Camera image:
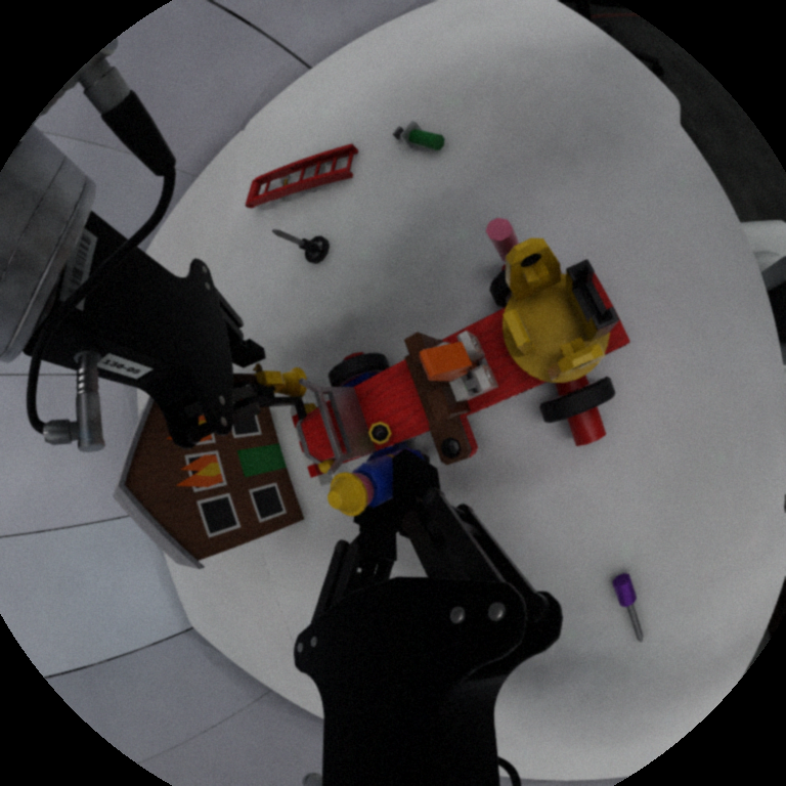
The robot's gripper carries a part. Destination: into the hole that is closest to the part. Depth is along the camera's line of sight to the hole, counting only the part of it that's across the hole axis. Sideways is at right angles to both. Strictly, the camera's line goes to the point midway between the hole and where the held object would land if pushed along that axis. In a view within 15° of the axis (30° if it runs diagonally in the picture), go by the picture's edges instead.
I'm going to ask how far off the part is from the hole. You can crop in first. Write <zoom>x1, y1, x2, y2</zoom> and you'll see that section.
<zoom>380, 390, 490, 500</zoom>
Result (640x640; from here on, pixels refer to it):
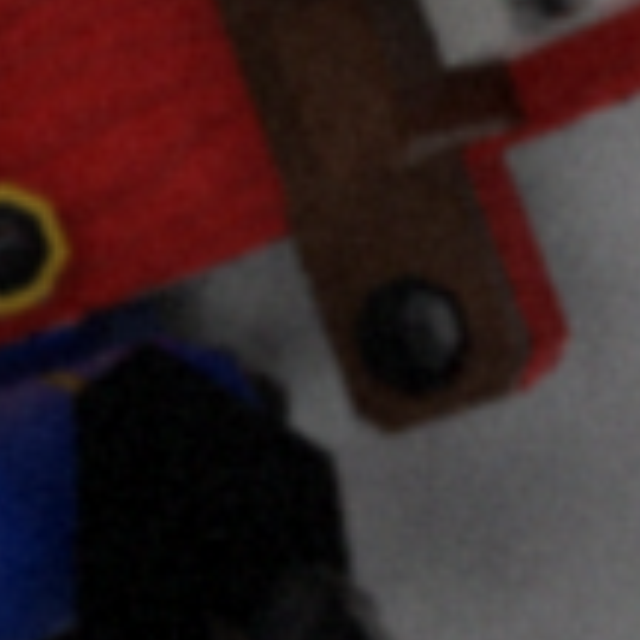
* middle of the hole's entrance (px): (412, 336)
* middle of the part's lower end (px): (268, 401)
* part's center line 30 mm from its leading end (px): (90, 484)
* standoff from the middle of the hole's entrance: 31.0 mm
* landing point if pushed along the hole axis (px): (394, 337)
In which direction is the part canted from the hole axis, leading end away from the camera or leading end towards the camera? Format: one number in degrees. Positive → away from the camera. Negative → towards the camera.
0
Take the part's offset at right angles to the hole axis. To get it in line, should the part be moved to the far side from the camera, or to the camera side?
To the camera side, 1.8 mm.
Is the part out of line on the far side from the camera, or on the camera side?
On the far side from the camera, 1.8 mm.
